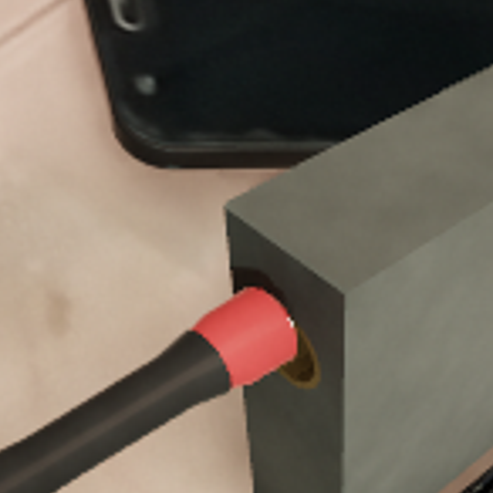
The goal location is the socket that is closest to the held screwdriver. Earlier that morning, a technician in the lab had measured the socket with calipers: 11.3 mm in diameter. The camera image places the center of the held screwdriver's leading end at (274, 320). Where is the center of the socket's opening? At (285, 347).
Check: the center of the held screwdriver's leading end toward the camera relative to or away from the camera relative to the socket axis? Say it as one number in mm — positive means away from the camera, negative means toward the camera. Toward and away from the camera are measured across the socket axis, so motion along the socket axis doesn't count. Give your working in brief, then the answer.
Leading end at (274, 320), socket at (285, 347)
Gap along the axis ≈ 3.5 mm
Pushed straight in, it lands at (295, 307)
Its miss has a component of 29.4 px toward the camera
Scale that way ≈ 3.45 px/mm
Offset = 29.4 / 3.45 = 8.5 mm
Final answer: -8.5

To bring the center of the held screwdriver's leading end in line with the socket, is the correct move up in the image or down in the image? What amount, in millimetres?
3.8 mm down

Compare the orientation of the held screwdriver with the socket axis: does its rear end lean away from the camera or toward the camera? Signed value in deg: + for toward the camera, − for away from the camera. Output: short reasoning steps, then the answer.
If it were straight, the held screwdriver would be seen about 63° from end-on
It's seen about 63° from end-on
Its rear end leans 63 - 63 = 0°
Final answer: 0
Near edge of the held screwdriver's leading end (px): (291, 309)
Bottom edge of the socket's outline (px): (309, 381)
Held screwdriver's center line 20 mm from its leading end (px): (146, 399)
